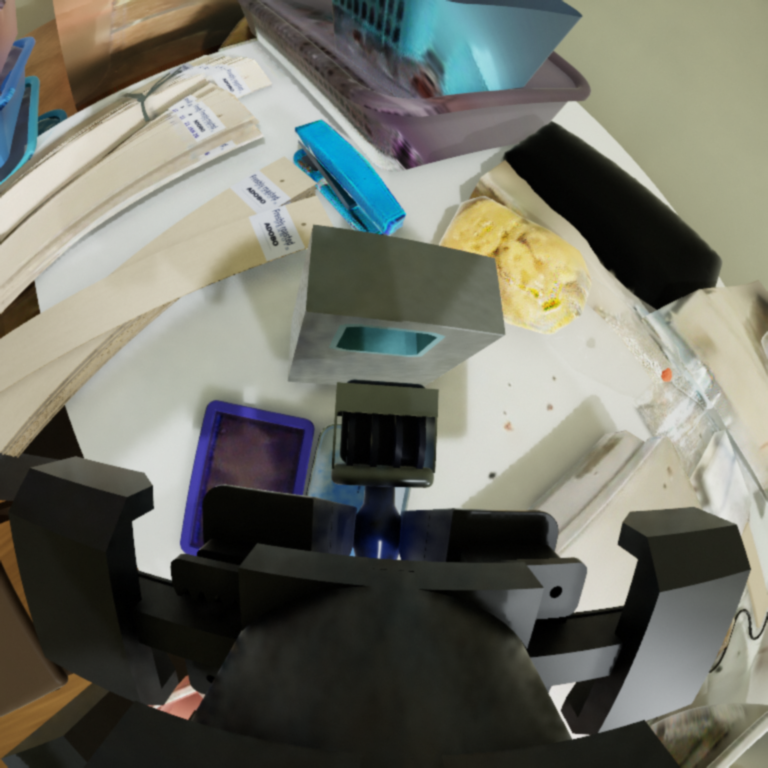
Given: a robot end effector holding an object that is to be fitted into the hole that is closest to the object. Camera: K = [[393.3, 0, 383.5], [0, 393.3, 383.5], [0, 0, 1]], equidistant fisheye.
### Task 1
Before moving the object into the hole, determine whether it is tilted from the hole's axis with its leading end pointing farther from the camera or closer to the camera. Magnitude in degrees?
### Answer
5° closer

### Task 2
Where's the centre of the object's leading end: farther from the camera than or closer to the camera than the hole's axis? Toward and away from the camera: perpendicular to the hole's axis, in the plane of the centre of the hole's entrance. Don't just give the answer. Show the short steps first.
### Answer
Leading end at [385, 383], hole at [385, 342]
Gap along the axis ≈ 26.5 mm
Pushed straight in, it lands at [384, 324]
Its miss has a component of 17.3 px closer to the camera
Scale that way ≈ 0.81 px/mm
Offset = 17.3 / 0.81 = 21.4 mm
Final answer: closer

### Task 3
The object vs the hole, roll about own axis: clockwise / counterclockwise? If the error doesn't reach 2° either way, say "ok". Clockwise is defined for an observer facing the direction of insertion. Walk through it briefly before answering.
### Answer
Across its leading end, its midline runs from [346, 380] to [422, 385]
Matched to the hole, that would run from [347, 379] to [420, 386]
So it's rolled about 10° counterclockwise
Final answer: counterclockwise

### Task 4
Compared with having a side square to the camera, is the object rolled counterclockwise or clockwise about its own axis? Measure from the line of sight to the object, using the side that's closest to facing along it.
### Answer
clockwise

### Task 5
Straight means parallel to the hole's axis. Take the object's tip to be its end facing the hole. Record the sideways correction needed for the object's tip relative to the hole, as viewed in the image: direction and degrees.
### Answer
Left, 3°

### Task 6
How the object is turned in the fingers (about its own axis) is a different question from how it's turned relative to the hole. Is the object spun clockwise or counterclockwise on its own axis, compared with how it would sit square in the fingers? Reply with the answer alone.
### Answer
clockwise
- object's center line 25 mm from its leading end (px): [382, 443]
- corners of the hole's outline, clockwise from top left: [347, 325], [439, 335], [415, 356], [334, 348]
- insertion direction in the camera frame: [-0.01, -0.97, 0.26]
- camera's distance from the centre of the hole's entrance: 19.2 cm
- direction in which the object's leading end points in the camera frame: [0.05, -0.98, 0.17]
